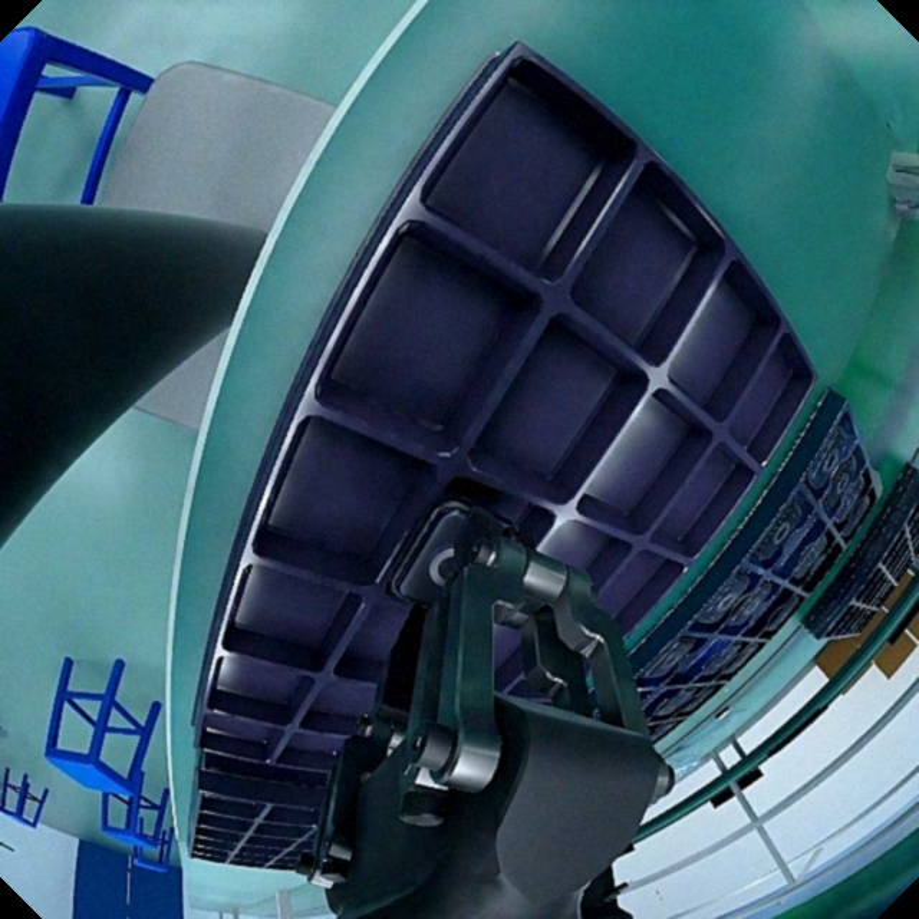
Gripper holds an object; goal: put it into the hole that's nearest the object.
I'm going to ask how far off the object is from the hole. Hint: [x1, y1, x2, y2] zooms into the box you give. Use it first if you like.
[250, 290, 680, 720]
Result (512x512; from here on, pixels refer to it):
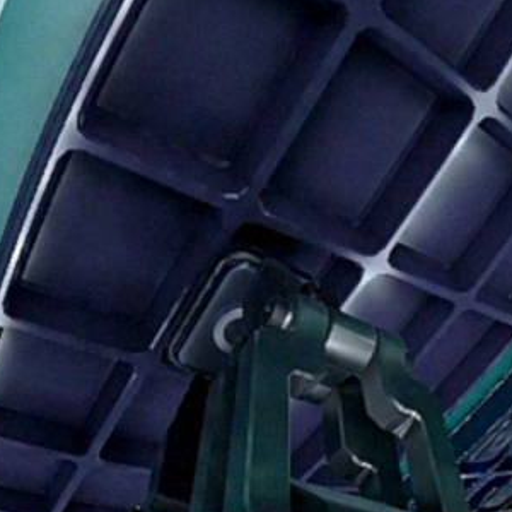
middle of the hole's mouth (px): (262, 316)
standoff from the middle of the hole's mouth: 0.7 cm

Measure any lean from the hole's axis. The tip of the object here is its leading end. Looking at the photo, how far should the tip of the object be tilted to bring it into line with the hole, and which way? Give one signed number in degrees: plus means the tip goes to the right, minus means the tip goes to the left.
-7°

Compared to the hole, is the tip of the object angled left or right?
Right.
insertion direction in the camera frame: [-0.24, -0.47, 0.85]
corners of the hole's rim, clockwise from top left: (243, 217), (369, 268), (275, 389), (154, 361)

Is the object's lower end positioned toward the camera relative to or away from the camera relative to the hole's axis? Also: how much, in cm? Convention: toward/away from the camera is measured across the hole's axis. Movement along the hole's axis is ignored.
1.1 cm toward

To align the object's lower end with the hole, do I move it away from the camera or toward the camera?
away
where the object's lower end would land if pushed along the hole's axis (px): (237, 303)

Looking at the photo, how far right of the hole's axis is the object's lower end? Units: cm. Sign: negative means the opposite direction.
-0.7

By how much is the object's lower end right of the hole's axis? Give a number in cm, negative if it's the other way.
-0.7
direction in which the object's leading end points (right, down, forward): [-0.07, -0.35, 0.93]

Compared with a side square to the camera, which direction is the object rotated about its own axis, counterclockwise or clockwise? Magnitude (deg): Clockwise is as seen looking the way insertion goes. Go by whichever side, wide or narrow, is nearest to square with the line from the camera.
34 degrees clockwise

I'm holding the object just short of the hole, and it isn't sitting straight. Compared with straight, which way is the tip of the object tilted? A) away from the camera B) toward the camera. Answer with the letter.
A

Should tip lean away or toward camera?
toward
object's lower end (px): (241, 315)
